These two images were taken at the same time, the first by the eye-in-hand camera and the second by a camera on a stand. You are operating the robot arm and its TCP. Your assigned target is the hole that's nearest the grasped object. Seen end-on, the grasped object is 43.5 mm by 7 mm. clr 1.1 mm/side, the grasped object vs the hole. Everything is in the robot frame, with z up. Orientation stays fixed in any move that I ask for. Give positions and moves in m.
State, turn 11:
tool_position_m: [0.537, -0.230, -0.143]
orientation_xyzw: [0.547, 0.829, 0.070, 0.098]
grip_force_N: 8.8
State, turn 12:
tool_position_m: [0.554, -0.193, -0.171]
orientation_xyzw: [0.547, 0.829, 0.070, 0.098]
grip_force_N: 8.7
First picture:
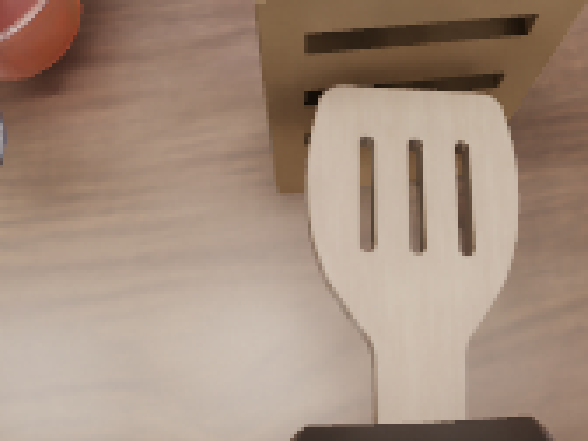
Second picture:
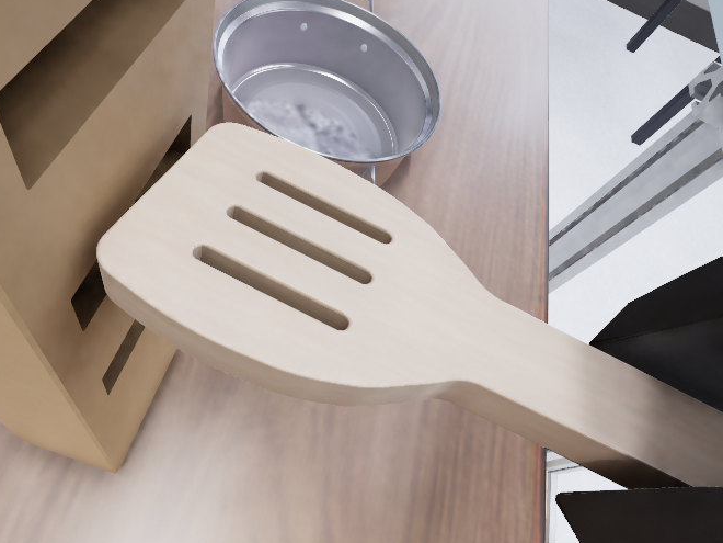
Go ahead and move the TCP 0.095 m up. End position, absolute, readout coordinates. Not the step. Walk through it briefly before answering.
Now at [0.554, -0.193, -0.171]
Move by [0.000, 0.000, 0.095]
x: 0.554 + 0.000 = 0.554
y: -0.193 + 0.000 = -0.193
z: -0.171 + 0.095 = -0.076
Final answer: [0.554, -0.193, -0.076]
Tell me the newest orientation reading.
[0.547, 0.829, 0.070, 0.098]
